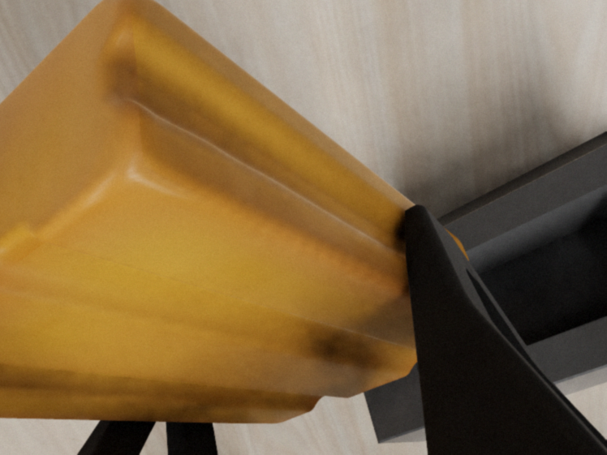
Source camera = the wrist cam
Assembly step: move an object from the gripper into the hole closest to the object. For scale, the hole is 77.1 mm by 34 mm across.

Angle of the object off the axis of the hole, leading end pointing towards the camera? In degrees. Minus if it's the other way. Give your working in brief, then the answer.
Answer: If it were straight, the object would be seen about 30° from end-on
It's seen about 30° from end-on
Its back end leans 30 - 30 = 0°
So: 0

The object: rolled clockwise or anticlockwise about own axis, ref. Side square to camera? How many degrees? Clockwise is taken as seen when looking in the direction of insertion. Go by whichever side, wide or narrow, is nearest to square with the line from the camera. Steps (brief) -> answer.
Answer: Across its leading end, its midline runs from (351, 291) to (379, 387)
Square to the camera, that would run from (376, 288) to (351, 388)
So it's rolled about 35° anticlockwise
So: anticlockwise, 35°

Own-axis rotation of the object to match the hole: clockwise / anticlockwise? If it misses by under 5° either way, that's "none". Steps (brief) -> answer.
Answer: Across its leading end, its midline runs from (351, 291) to (379, 387)
Matched to the hole, that would run from (350, 291) to (379, 387)
So it's rolled about 1° clockwise
So: none

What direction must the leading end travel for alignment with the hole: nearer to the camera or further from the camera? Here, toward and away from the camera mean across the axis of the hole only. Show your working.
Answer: Leading end at (364, 337), hole at (516, 286)
Gap along the axis ≈ 34.2 mm
Pushed straight in, it lands at (415, 351)
Its miss has a component of 65.6 px further from the camera
Scale that way ≈ 3.2 px/mm
Offset = 65.6 / 3.2 = 20.5 mm
So: nearer

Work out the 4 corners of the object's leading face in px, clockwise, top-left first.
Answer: (261, 334), (460, 239), (504, 341), (278, 425)

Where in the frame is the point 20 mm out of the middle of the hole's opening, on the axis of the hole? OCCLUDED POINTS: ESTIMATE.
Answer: (497, 271)

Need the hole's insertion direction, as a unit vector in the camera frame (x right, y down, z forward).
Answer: [0.58, 0.30, 0.76]

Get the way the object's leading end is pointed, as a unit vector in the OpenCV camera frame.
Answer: [0.59, 0.31, 0.75]

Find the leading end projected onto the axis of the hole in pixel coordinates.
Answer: (480, 258)
